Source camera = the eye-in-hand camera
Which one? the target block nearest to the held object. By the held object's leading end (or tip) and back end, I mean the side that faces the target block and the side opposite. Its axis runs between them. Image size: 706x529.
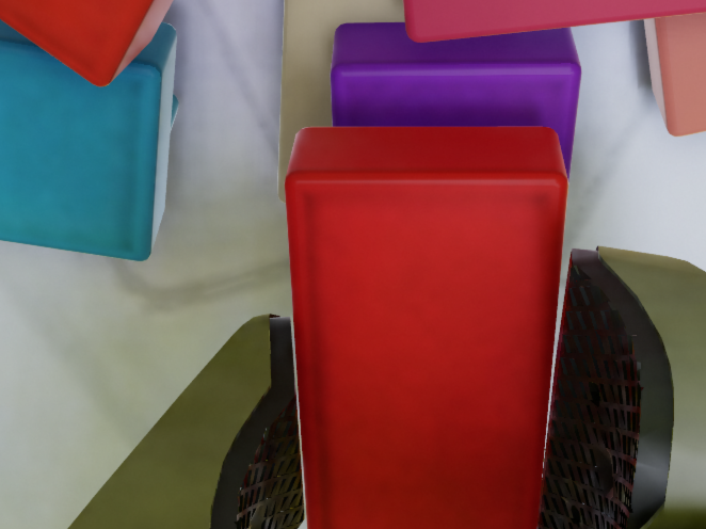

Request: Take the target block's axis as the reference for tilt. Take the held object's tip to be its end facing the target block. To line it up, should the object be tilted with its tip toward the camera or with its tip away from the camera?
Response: Tilt it 5.9° with its tip toward the camera.
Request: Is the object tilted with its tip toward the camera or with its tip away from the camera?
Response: It's tilted 5.9° with its tip away from the camera.
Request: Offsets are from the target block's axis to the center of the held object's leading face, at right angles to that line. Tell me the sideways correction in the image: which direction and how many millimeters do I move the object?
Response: Right, 3.6 mm
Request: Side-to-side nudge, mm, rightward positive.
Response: 3.6 mm
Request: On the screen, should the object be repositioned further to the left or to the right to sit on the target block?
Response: It should be repositioned further to the right.
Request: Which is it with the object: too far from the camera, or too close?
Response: Too far from the camera, 2.4 mm.
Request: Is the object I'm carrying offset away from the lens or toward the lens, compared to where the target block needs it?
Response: It's offset away from the lens.
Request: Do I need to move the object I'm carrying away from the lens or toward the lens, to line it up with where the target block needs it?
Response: I need to move it toward the lens.
